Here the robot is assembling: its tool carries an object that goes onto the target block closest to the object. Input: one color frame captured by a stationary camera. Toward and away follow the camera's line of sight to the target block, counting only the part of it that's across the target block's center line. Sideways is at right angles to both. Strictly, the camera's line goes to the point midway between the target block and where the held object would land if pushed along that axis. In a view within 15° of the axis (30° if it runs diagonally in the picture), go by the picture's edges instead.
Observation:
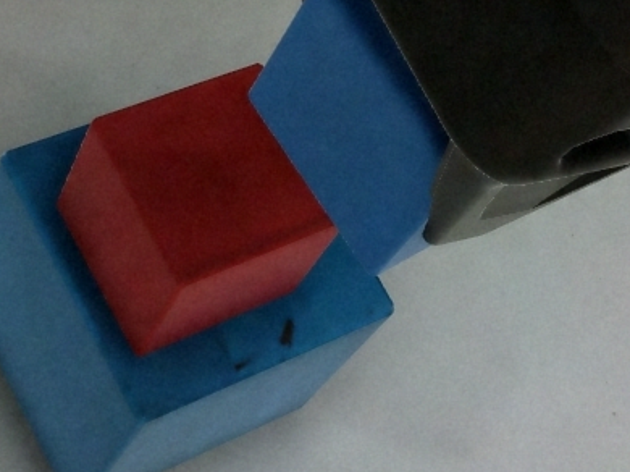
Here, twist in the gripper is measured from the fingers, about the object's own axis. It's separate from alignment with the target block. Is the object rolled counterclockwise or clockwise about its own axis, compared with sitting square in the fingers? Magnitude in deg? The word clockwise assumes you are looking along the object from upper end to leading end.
Counterclockwise, 6.8°
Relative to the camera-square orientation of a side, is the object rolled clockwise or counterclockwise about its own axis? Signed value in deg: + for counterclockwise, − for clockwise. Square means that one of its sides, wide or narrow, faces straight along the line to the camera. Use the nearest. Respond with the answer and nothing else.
-20.0
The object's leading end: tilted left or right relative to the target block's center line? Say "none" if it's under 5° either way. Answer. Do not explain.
none
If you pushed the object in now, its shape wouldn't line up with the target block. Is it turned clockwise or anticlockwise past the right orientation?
It's turned anticlockwise past it.
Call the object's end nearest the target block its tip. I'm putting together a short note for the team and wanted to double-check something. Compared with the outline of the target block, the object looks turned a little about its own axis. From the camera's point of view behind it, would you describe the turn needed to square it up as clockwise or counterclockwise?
Clockwise
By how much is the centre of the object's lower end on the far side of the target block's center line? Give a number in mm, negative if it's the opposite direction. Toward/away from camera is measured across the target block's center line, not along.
-1
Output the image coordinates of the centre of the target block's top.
(223, 167)
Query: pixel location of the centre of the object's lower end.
(390, 144)
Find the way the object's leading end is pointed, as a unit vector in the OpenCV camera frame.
[-0.37, 0.43, 0.82]
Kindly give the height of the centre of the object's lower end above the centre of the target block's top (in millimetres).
30 mm
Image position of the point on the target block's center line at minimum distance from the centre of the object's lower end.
(287, 65)
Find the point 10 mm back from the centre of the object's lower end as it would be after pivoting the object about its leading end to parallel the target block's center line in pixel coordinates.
(418, 108)
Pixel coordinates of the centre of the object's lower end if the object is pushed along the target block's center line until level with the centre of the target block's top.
(317, 238)
